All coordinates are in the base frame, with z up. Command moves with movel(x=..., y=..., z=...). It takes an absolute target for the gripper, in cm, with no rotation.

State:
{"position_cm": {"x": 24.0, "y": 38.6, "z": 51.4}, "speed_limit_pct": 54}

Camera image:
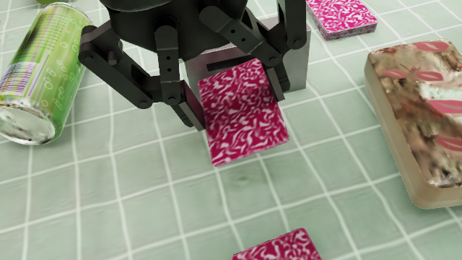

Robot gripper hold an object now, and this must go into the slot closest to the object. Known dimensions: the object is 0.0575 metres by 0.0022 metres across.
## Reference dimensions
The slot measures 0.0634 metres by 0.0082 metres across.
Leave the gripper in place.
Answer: movel(x=24.0, y=38.6, z=51.4)
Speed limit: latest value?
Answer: 54%
